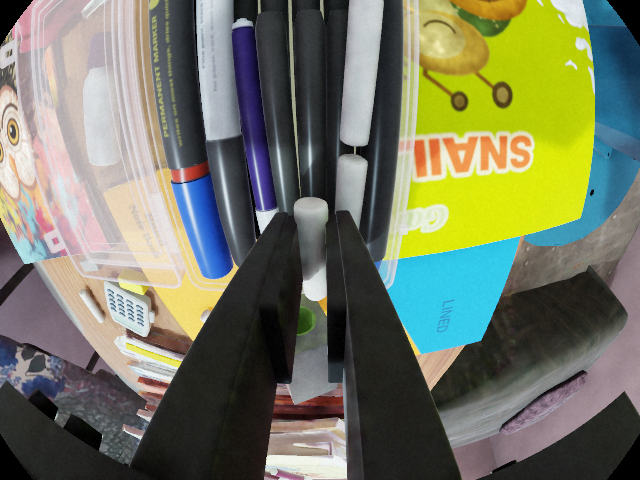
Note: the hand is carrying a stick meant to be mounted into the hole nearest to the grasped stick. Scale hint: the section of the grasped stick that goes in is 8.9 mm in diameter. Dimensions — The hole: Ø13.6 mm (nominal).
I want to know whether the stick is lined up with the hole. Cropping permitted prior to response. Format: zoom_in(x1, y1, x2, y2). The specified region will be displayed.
zoom_in(240, 180, 440, 380)
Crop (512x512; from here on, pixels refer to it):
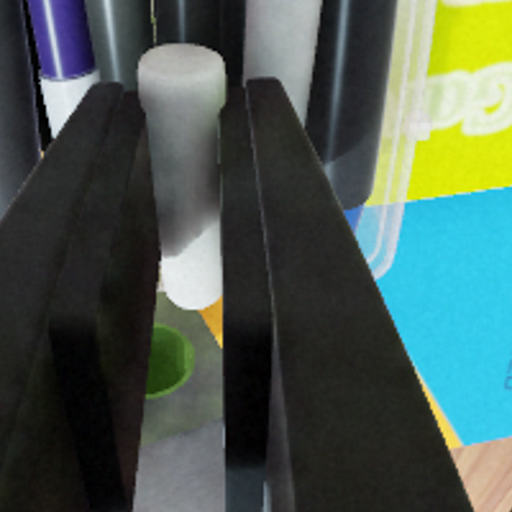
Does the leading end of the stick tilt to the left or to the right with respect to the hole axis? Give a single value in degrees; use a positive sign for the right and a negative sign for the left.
1
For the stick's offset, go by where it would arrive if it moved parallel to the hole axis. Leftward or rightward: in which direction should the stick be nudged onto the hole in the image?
Leftward
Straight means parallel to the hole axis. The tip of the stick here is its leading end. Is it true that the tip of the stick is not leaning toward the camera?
Yes
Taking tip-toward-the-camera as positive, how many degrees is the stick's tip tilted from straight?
-5 degrees
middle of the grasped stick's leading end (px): (195, 288)
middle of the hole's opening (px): (145, 358)
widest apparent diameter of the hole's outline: 88 px
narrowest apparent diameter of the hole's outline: 67 px
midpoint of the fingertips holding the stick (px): (188, 174)
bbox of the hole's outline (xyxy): [101, 326, 190, 394]
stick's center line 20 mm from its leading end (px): (188, 179)
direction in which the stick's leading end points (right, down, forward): [0.03, 0.78, 0.63]
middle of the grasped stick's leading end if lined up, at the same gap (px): (137, 290)
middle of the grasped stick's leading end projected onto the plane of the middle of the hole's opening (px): (197, 357)
